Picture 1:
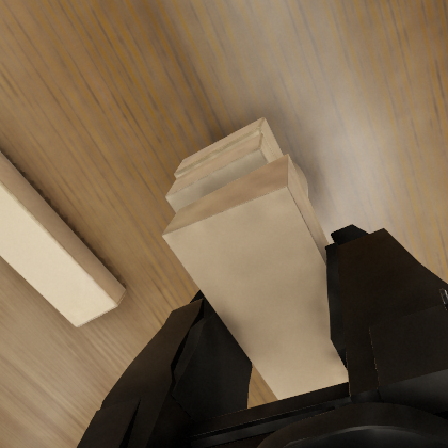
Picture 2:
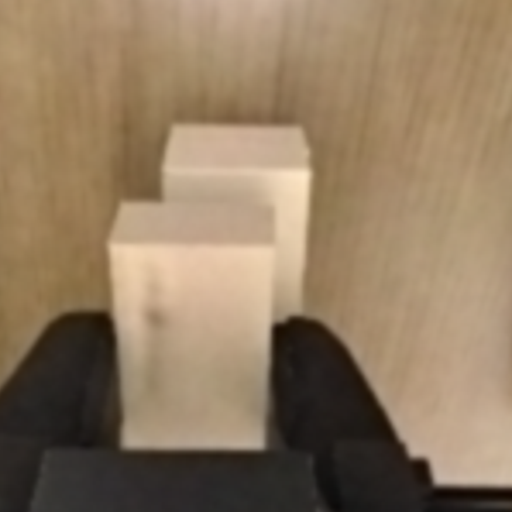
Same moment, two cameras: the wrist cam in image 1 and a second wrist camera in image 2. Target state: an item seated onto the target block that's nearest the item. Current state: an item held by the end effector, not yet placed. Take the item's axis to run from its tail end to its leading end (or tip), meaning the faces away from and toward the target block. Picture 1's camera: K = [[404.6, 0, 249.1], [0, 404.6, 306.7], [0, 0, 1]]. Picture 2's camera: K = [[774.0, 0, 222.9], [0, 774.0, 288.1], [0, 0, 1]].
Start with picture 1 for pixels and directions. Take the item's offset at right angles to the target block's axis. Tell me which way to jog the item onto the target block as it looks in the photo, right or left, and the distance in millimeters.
Left, 7.4 millimeters
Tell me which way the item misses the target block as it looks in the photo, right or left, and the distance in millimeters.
Right, 7.4 millimeters
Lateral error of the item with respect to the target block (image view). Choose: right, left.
Right
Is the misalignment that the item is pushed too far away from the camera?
No
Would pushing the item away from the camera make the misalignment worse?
No
